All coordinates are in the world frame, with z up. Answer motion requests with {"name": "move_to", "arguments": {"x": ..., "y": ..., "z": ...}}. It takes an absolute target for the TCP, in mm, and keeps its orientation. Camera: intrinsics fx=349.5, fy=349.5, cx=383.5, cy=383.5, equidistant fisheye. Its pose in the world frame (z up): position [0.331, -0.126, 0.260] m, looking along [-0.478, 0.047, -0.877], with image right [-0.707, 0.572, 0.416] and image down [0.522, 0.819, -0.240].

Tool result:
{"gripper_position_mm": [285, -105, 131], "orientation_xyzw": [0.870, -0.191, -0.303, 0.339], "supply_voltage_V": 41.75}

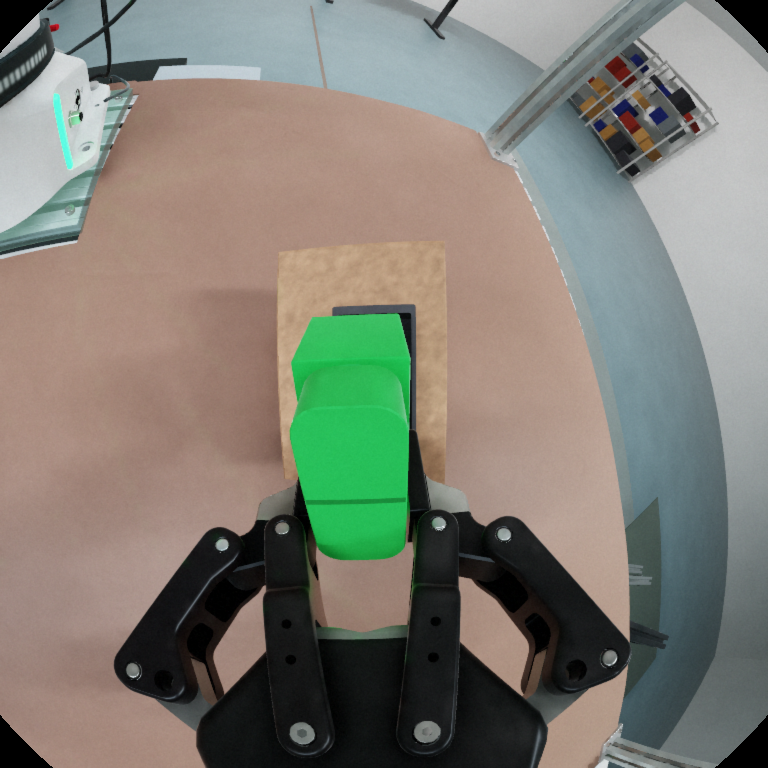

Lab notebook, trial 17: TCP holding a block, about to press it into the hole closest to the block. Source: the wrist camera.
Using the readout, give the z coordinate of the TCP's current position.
131 mm
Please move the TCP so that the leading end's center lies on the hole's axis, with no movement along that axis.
{"name": "move_to", "arguments": {"x": 285, "y": -105, "z": 131}}
